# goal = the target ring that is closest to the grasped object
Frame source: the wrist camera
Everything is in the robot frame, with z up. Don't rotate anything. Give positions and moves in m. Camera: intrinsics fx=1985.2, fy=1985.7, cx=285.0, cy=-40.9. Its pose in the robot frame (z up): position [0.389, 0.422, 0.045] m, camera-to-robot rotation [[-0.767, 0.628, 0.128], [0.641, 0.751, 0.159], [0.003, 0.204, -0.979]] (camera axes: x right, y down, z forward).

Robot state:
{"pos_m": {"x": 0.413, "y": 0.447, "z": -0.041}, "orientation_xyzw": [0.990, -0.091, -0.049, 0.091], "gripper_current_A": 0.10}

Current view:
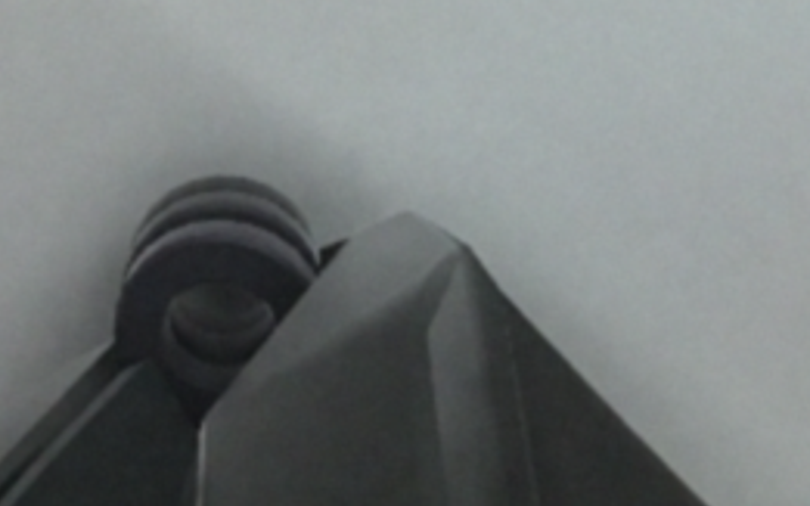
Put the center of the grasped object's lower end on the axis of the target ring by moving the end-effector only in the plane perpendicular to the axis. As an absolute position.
{"x": 0.413, "y": 0.447, "z": -0.041}
